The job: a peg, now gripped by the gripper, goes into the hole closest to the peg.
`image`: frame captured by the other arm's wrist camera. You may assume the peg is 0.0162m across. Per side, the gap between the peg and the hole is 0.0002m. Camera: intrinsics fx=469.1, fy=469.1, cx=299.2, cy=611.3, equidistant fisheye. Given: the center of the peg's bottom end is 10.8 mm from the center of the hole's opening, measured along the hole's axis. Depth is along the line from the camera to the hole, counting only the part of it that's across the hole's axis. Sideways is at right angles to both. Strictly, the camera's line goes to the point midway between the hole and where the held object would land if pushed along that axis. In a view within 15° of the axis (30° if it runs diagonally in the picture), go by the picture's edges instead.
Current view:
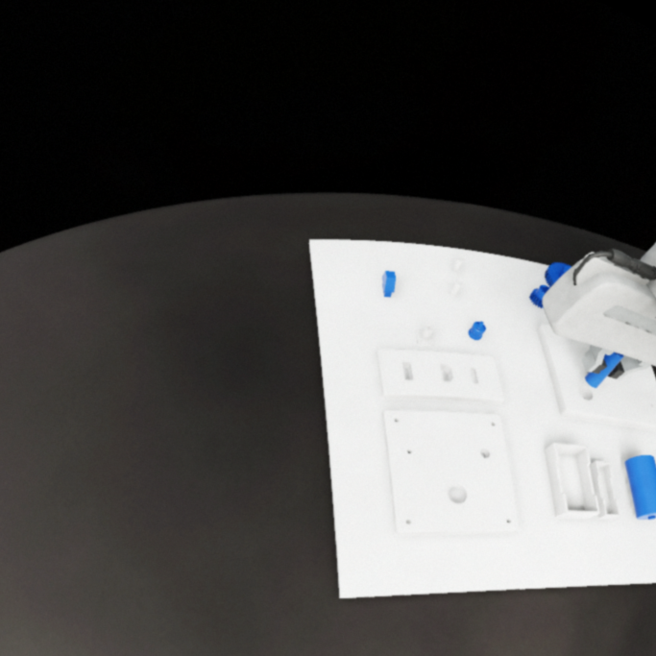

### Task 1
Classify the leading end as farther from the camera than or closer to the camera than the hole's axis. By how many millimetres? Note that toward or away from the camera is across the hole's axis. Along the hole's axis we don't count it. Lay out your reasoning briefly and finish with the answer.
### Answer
Leading end at [591, 382], hole at [586, 392]
Gap along the axis ≈ 10.8 mm
Pushed straight in, it lands at [585, 386]
Its miss has a component of 3.5 px farther from the camera
Scale that way ≈ 0.62 px/mm
Offset = 3.5 / 0.62 = 5.6 mm
Final answer: 5.6 mm farther
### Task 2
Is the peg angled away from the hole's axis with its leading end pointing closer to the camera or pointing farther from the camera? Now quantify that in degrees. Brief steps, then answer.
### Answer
If it were straight, the peg would be seen about 48° from end-on
It's seen about 60° from end-on
Its rear end leans 60 - 48 = 12° farther from the camera, so its leading end points closer to the camera
Final answer: 12° closer
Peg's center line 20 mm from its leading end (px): [601, 369]
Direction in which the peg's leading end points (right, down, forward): [-0.08, 0.27, 0.96]
